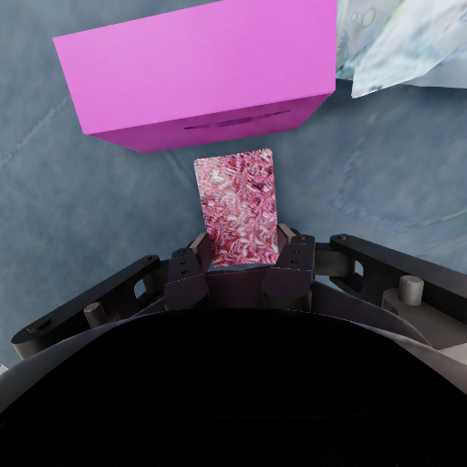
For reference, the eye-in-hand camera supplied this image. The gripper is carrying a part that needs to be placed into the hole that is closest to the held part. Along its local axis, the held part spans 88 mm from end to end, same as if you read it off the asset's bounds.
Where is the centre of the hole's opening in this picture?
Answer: (234, 122)
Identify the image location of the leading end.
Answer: (231, 154)
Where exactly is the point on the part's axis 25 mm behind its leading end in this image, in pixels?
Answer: (236, 189)
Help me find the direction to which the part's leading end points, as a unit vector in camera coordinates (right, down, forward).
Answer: [-0.14, -0.95, -0.28]
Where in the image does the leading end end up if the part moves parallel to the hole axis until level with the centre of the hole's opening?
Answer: (229, 137)
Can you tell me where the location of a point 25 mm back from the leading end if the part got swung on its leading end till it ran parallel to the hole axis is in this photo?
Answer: (236, 189)
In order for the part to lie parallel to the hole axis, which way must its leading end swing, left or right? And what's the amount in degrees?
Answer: 1 degree right
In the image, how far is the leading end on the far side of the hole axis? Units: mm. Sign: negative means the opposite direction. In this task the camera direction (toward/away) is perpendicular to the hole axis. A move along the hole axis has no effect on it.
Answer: 27.6
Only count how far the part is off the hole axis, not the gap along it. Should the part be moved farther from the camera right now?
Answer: No
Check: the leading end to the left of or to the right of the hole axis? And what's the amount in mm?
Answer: 4.1 mm left
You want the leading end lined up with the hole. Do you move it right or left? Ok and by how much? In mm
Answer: 4.1 mm right
